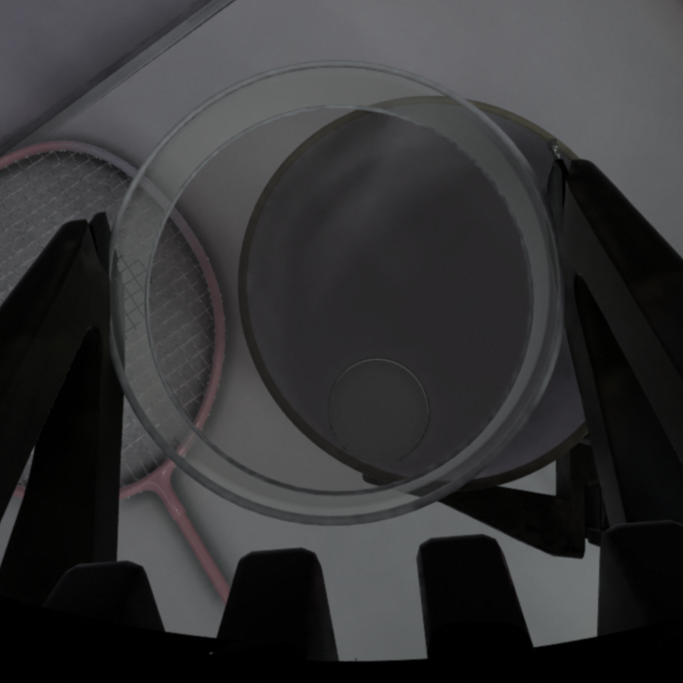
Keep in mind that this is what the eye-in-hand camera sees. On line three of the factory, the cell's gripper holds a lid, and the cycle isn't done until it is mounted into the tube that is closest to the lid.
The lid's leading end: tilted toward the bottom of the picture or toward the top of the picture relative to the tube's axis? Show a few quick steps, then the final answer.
Leading end at [334, 286]
10 mm back along its center line: [329, 275]
If it were straight, that would be at [332, 272]
The difference has a component of 2.9 px toward the bottom of the picture
At about 6.76 px/mm, that's 2.9 / 6.76 = 0.4 mm
Its tail end leans asin(0.4 / 10) = 2° that way, so its leading end points toward the top of the picture
Final answer: Up
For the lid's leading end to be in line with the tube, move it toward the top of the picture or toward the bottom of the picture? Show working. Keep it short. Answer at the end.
Leading end at [334, 286], tube at [435, 276]
Gap along the axis ≈ 4.6 mm
Pushed straight in, it lands at [335, 292]
Its miss has a component of 14.6 px toward the bottom of the picture
Scale that way ≈ 6.08 px/mm
Offset = 14.6 / 6.08 = 2.4 mm
Final answer: Up
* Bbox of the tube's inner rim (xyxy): [246, 102, 630, 481]
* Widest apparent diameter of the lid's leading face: 392 px
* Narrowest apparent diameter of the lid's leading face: 388 px
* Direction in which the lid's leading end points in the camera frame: [0.11, 0.31, 0.95]
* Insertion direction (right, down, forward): [0.06, 0.35, 0.94]
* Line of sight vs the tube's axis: 13°
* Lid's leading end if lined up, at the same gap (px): [437, 269]
